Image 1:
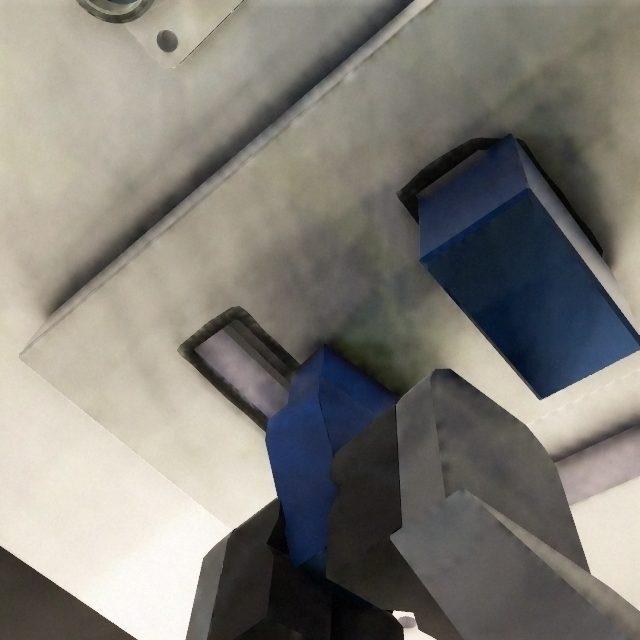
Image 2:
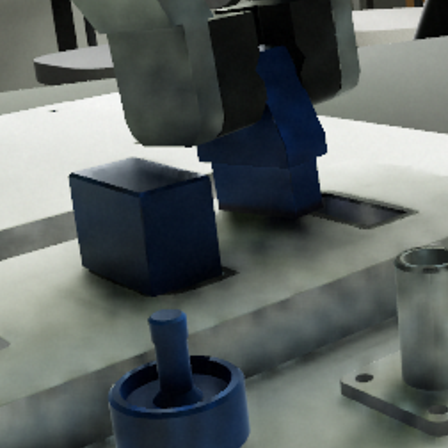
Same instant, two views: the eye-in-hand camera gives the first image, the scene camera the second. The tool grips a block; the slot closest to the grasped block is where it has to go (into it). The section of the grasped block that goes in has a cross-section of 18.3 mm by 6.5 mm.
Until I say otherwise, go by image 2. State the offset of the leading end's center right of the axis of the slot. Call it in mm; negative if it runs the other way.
-13
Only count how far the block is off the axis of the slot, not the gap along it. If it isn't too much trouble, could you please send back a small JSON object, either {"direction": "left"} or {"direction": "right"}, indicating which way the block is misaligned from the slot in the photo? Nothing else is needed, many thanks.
{"direction": "left"}
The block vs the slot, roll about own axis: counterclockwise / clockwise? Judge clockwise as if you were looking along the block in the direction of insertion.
Counterclockwise
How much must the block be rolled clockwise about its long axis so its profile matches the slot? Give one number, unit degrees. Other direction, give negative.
9
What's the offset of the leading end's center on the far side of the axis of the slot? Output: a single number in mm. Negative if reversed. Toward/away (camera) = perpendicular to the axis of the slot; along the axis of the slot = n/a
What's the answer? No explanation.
0
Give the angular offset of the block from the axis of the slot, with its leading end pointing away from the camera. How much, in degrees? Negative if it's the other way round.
-1
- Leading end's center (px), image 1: [362, 396]
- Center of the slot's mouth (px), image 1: [268, 386]
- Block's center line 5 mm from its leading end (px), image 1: [361, 422]
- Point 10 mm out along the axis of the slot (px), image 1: [253, 438]
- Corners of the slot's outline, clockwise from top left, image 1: [189, 351], [237, 317], [343, 420], [295, 447]
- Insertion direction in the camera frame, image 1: [0.12, -0.55, 0.83]
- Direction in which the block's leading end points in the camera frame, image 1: [0.06, -0.56, 0.82]
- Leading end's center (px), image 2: [270, 208]
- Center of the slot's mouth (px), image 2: [345, 208]
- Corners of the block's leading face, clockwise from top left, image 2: [218, 210], [245, 199], [323, 207], [296, 219]
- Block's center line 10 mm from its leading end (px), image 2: [260, 150]
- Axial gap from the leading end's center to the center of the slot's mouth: 1 mm
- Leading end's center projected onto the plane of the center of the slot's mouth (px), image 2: [270, 214]
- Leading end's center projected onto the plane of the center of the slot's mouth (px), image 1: [362, 391]
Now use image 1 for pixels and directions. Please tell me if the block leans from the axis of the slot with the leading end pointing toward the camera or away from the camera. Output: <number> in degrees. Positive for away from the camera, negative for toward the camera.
0
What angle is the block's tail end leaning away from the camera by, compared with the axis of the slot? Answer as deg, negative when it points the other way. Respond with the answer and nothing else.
0
